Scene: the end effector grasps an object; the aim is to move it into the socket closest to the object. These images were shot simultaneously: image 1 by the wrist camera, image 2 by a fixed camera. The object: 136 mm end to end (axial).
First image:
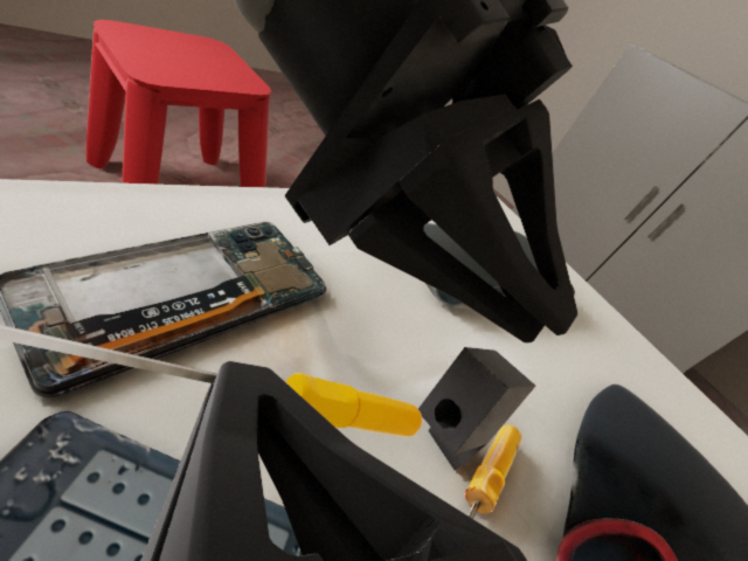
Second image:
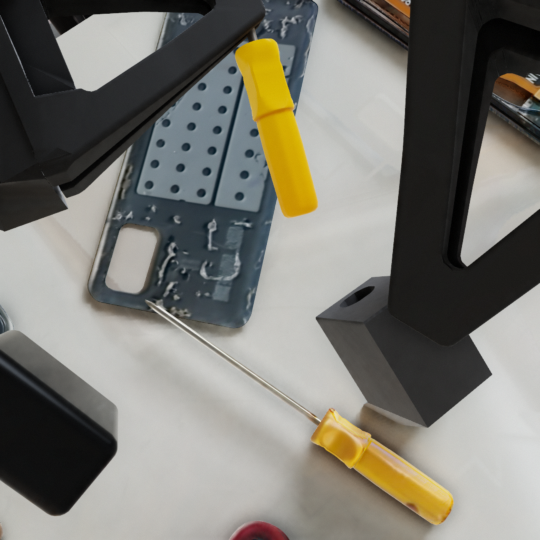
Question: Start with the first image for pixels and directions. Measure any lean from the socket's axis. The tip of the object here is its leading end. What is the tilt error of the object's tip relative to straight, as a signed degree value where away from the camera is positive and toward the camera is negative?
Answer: -8°
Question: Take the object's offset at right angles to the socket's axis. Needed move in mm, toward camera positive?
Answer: -2.8 mm
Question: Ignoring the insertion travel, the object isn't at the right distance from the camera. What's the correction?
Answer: Move it farther from the camera.
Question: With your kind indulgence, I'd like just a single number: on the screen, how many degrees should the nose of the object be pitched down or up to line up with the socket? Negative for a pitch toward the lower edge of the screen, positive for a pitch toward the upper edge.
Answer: +14°
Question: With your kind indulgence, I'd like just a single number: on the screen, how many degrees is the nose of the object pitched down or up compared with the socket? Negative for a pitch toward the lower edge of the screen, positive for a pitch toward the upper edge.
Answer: -14°
